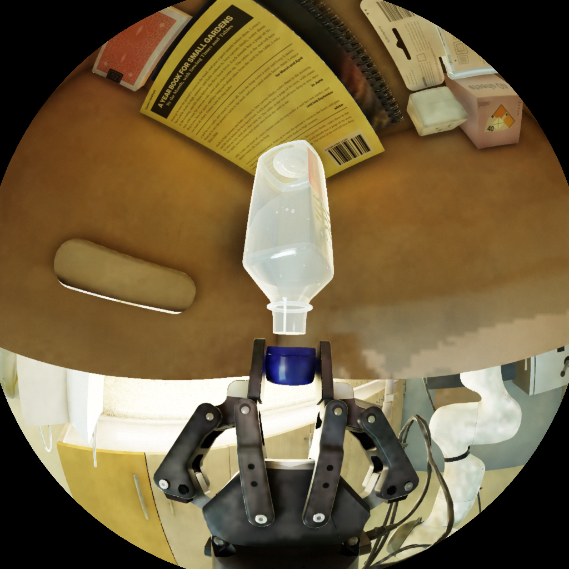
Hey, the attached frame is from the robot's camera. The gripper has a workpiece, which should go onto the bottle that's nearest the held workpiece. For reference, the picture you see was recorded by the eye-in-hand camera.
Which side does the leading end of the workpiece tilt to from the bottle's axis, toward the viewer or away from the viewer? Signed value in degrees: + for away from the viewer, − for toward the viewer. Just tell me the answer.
-1

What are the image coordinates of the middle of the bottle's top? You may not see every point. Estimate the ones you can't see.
[289, 333]

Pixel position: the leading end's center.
[291, 347]

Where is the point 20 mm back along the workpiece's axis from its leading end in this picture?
[289, 378]

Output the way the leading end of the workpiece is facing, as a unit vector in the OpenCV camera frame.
[0.04, -0.95, 0.30]

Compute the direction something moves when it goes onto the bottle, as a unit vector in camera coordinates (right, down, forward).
[0.03, -0.95, 0.32]

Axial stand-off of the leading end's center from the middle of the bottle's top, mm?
10.1 mm

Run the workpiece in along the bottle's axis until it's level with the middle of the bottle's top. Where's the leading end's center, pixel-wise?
[291, 331]

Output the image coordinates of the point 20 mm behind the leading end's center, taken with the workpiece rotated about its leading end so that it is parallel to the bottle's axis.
[290, 378]
